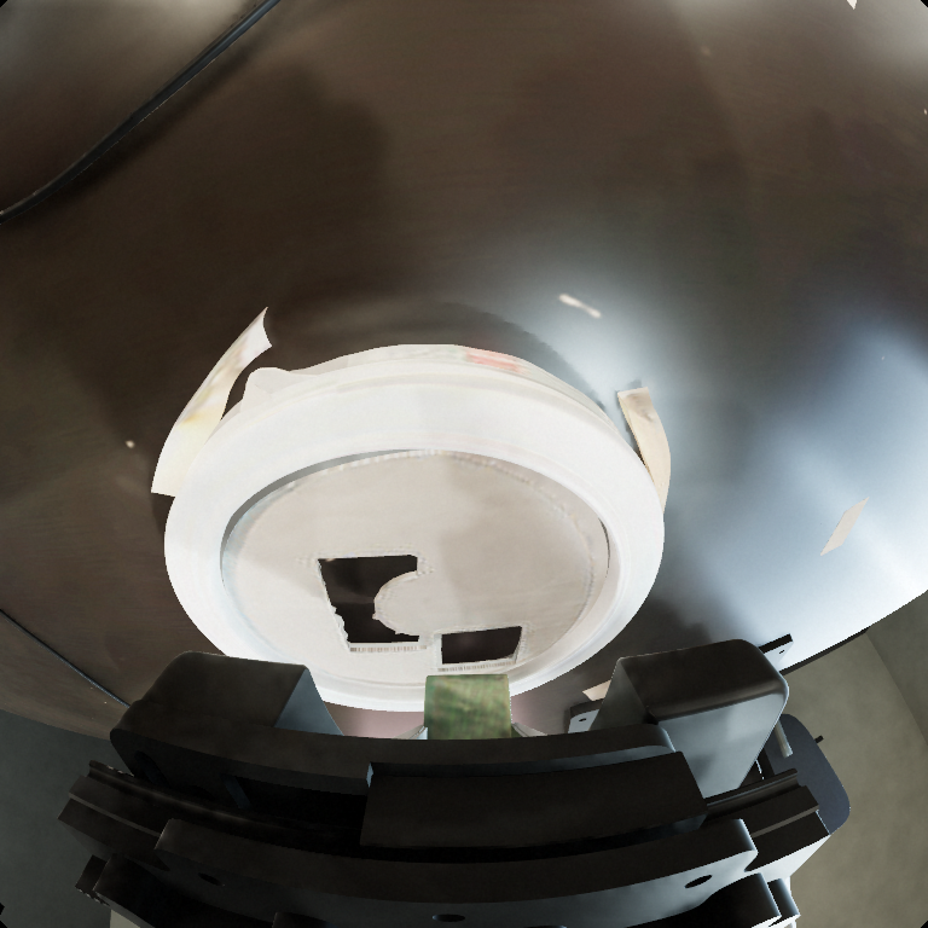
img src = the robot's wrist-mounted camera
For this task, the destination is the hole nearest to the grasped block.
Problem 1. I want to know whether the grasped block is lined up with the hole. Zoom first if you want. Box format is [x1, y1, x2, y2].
[330, 520, 590, 780]
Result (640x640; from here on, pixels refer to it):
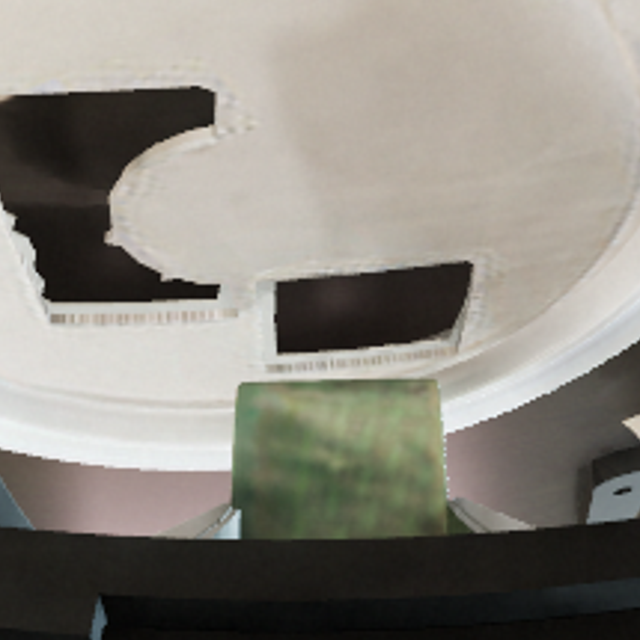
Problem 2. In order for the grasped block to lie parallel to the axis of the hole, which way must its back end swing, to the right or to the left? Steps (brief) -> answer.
Leading end at [340, 409]
20 mm back along its center line: [341, 530]
If it were straight, that would be at [355, 525]
The difference has a component of 14.3 px to the left
At about 6.85 px/mm, that's 14.3 / 6.85 = 2.1 mm
Its back end leans asin(2.1 / 20) = 6° that way, so its leading end points to the right
Final answer: right
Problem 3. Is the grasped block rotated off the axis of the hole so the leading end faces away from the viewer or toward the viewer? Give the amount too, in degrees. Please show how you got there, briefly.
Leading end at [340, 409]
20 mm back along its center line: [341, 530]
If it were straight, that would be at [355, 525]
The difference has a component of 3.5 px away from the viewer
At about 2.05 px/mm, that's 3.5 / 2.05 = 1.7 mm
Its back end leans asin(1.7 / 20) = 5° that way, so its leading end points toward the viewer
Final answer: 5 degrees toward
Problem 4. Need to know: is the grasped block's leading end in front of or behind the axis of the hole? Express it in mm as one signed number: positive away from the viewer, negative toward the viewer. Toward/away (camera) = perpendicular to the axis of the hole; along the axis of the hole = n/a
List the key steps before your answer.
Leading end at [340, 409], hole at [366, 322]
Gap along the axis ≈ 22.2 mm
Pushed straight in, it lands at [325, 292]
Its miss has a component of 34.8 px toward the viewer
Scale that way ≈ 2.84 px/mm
Offset = 34.8 / 2.84 = 12.3 mm
Final answer: -12.3
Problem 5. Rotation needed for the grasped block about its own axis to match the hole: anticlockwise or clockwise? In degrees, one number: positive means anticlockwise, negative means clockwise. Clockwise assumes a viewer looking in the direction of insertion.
-2
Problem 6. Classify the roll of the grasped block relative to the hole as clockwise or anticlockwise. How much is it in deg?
2 degrees anticlockwise
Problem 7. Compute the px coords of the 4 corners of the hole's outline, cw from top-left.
[255, 281], [478, 258], [461, 354], [267, 374]
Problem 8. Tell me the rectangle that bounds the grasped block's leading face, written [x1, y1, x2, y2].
[233, 372, 441, 438]
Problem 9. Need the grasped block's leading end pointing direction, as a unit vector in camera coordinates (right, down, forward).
[-0.01, -0.67, 0.74]
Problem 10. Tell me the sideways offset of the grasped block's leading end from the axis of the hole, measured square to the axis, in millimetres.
13.8
